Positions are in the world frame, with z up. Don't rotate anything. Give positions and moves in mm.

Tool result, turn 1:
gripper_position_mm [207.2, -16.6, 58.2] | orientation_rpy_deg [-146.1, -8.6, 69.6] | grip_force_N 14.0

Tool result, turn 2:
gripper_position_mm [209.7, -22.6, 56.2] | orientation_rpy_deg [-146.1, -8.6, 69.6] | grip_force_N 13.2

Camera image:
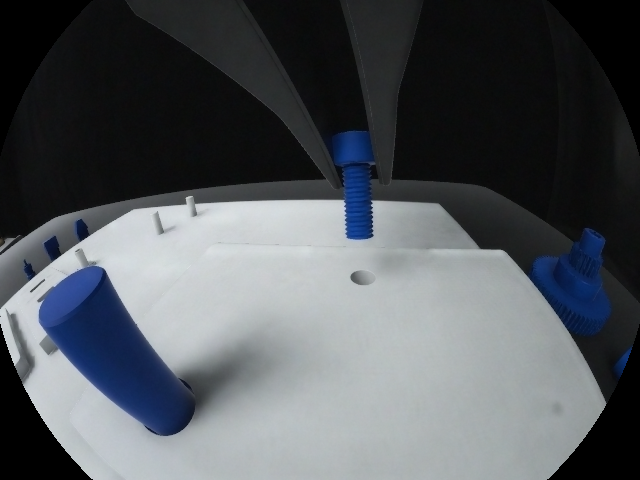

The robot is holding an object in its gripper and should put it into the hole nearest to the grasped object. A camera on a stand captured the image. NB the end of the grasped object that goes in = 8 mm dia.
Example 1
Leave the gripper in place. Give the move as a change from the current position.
[0.0, 0.0, 0.0]
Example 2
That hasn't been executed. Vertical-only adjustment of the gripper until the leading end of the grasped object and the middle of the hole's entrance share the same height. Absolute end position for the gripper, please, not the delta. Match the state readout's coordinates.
[209.7, -22.6, 35.7]
